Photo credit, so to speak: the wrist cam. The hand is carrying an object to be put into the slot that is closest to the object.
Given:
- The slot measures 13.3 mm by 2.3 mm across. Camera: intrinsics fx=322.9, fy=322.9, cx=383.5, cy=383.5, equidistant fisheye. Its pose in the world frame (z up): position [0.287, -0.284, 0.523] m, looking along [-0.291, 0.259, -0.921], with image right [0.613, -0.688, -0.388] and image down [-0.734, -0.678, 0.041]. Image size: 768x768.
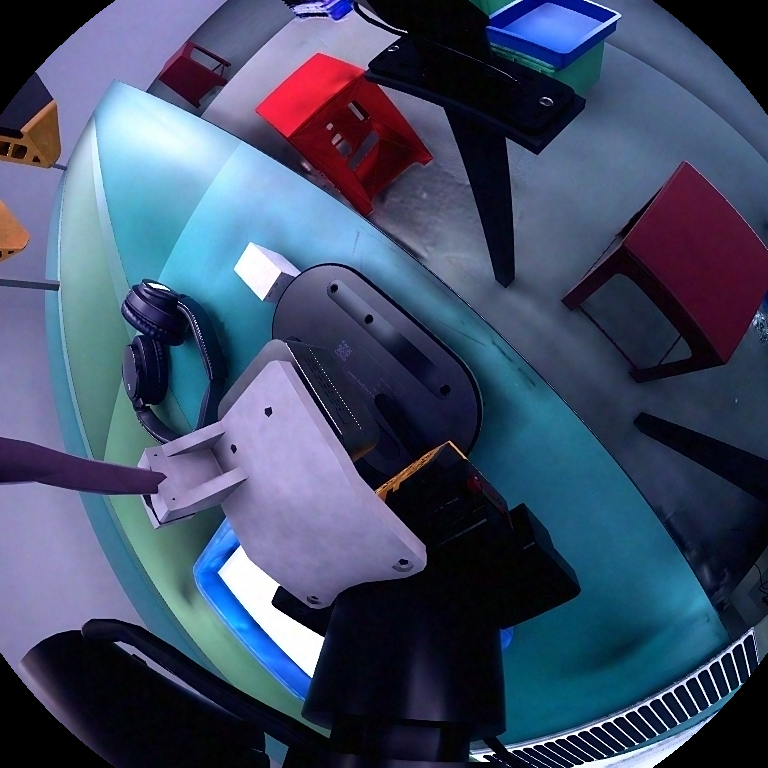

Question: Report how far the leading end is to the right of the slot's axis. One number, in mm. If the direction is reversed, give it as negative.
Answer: 0.5
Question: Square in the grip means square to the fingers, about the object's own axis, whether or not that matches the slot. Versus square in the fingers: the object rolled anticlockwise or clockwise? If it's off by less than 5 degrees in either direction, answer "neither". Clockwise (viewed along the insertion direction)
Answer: anticlockwise
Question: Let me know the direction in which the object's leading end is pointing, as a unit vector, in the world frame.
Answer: [0.17, 0.99, -0.01]
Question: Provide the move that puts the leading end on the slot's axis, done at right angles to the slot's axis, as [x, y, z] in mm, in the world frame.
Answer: [-0.5, 0.0, -0.1]
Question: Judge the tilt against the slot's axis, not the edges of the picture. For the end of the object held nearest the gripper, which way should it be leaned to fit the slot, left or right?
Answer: right
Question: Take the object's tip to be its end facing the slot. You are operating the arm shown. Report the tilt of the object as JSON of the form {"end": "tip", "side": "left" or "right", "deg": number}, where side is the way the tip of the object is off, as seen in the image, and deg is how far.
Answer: {"end": "tip", "side": "right", "deg": 9.2}
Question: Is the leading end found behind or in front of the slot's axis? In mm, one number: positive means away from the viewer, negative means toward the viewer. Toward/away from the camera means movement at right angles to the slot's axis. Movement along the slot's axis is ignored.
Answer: -0.2
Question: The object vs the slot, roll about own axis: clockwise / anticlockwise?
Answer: anticlockwise
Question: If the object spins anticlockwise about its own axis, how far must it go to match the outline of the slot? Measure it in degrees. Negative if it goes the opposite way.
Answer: -27.6
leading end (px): (376, 395)
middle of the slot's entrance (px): (272, 290)
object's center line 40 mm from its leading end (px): (414, 448)
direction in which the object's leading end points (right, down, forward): [-0.57, -0.79, 0.22]
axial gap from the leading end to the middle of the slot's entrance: 115.9 mm
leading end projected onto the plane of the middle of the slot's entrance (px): (273, 289)
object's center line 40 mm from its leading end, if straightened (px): (422, 441)
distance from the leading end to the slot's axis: 0.5 mm
